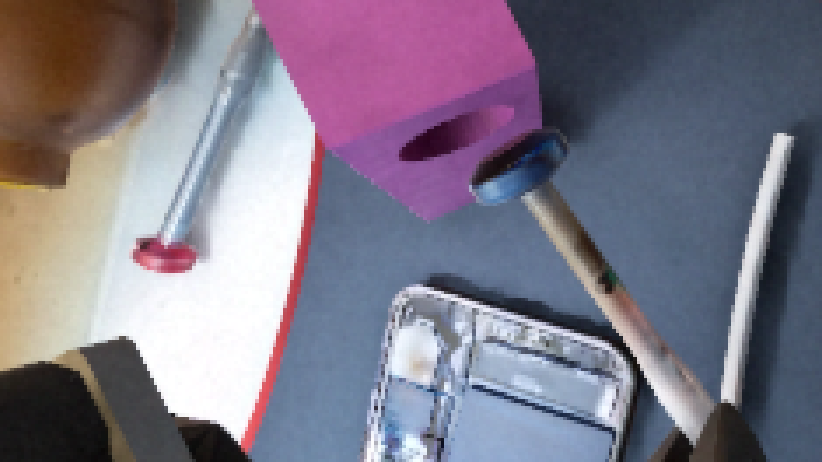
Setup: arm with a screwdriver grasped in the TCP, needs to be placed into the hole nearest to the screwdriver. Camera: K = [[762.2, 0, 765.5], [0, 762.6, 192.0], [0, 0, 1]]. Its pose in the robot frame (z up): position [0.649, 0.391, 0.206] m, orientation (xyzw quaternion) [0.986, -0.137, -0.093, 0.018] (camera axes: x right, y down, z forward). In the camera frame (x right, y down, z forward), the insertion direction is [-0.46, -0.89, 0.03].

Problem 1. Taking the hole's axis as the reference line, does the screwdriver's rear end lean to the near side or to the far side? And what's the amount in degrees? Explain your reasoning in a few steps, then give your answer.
If it were straight, the screwdriver would be seen about 77° from end-on
It's seen about 97° from end-on
Its rear end leans 97 - 77 = 20° to the far side, so its leading end points to the near side
Final answer: far side, 20°
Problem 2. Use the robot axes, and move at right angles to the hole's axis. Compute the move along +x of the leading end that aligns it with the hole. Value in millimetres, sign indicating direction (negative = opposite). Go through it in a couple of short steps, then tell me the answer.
Move right ≈ -6.5 mm, along [0.87, 0.18, -0.46]
Move to the far side ≈ 7.2 mm, along [-0.45, -0.09, -0.89]
x: -6.5 × 0.87 + 7.2 × -0.45 = -8.9 mm
Final answer: -8.9
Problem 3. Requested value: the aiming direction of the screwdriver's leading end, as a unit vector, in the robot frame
[-0.17, 0.92, 0.36]
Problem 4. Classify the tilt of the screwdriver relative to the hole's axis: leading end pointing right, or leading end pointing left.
left
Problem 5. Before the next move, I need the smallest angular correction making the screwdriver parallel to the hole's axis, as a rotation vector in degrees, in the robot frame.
[-21, -4, 1]
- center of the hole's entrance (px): [458, 134]
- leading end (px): [505, 146]
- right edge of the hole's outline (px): [514, 110]
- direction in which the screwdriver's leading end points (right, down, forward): [-0.47, -0.82, -0.33]
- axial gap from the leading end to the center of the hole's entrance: 7.4 mm
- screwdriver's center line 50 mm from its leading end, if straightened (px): [630, 393]
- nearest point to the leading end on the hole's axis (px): [475, 169]
